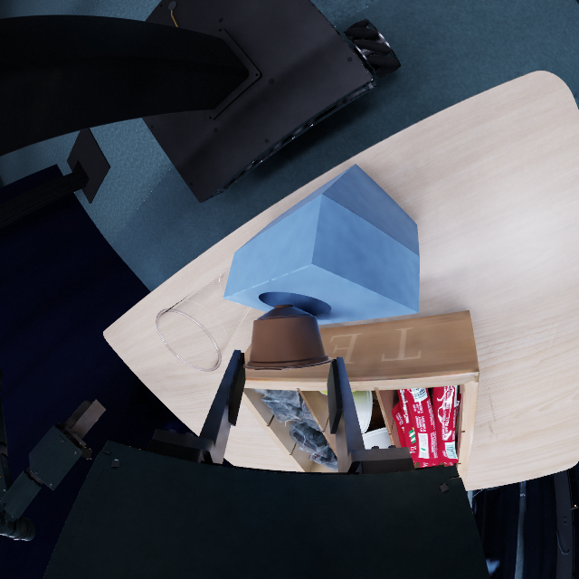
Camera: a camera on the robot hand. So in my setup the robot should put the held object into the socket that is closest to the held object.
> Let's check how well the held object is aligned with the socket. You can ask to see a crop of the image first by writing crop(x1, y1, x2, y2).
crop(190, 240, 370, 420)
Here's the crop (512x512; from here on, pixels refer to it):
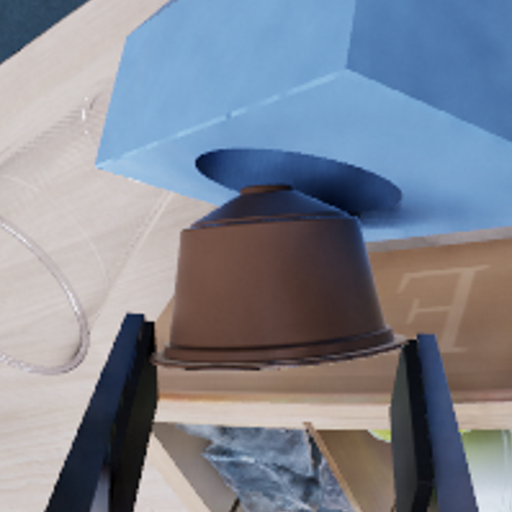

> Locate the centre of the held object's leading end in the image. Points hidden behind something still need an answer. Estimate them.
[266, 186]

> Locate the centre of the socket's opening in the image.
[297, 182]

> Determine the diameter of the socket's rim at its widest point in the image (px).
209 px

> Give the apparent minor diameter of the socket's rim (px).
53 px

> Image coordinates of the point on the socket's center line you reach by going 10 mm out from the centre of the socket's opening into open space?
[290, 228]

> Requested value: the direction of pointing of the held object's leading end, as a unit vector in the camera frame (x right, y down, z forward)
[-0.08, -0.99, 0.14]

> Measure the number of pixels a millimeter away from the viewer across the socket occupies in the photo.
1.2

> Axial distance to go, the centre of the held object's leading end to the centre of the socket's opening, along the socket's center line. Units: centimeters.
0.17 cm

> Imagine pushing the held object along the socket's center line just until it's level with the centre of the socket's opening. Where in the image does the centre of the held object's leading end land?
[268, 178]

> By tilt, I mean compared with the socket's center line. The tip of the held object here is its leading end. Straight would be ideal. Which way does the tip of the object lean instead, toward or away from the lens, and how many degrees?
Toward the lens, 9°

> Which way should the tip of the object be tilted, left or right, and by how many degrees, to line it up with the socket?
Right, 14 degrees

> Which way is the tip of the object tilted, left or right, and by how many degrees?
Left, 14 degrees

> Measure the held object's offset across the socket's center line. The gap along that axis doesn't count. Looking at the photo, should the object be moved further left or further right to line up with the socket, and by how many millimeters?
Further right, 6.4 mm

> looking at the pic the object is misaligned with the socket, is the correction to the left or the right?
to the right

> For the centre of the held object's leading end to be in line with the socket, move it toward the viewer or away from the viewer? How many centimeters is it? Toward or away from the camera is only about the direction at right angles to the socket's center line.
toward, 0.09 cm
